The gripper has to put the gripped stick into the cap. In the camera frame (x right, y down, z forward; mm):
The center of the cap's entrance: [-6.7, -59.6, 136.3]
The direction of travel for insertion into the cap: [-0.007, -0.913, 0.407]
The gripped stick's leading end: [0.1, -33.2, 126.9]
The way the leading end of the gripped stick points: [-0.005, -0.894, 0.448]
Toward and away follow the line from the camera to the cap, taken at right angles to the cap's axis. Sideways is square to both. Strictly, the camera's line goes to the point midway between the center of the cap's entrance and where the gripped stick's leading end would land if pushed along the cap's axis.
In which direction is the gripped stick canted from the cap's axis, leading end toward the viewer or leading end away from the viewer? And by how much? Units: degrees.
3° away
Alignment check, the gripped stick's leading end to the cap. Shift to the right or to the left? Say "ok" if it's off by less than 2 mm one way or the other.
Left
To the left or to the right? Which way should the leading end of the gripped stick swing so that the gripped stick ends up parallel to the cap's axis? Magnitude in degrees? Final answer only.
0°
